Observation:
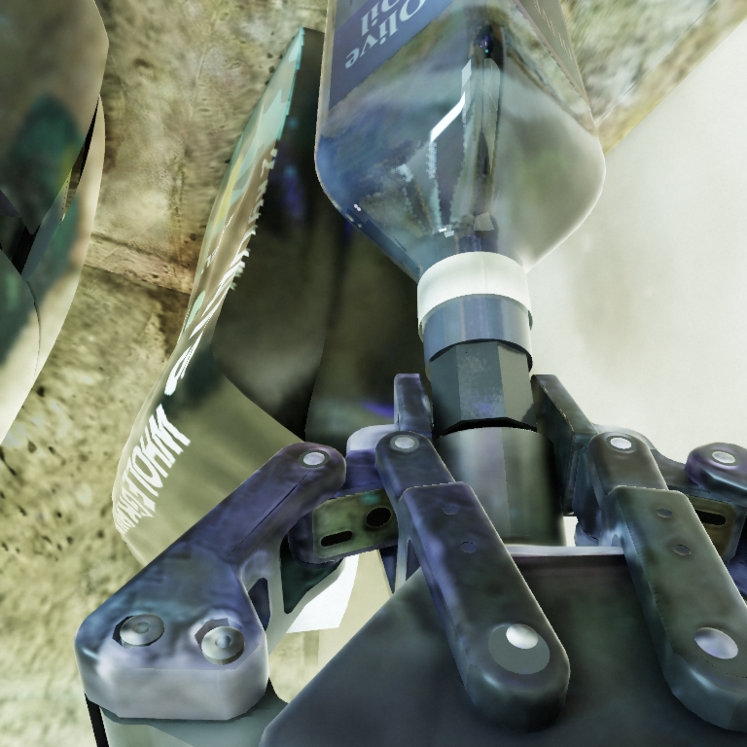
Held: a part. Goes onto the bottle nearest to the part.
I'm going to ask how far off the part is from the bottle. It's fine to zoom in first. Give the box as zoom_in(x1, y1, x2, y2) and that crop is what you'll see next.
zoom_in(350, 360, 570, 580)
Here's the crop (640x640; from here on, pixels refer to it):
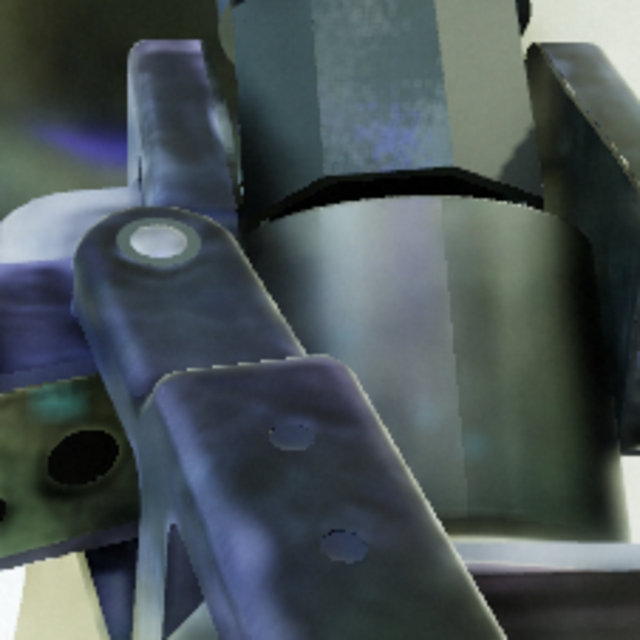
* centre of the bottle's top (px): [394, 234]
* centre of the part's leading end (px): [400, 266]
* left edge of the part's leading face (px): [212, 277]
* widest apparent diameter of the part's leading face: 382 px
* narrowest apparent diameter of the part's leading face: 131 px
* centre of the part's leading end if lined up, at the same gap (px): [397, 265]
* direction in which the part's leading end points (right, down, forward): [0.01, -0.89, 0.46]
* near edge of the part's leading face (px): [392, 195]

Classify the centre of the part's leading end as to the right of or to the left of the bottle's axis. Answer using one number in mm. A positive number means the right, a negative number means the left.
0.2
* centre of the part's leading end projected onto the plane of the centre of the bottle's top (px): [396, 236]
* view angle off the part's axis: 70°
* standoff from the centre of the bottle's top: 2.9 mm

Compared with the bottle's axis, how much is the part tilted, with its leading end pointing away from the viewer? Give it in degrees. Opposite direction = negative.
-3

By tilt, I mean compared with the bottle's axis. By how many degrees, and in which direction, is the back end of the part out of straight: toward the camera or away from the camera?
3°, away from the camera
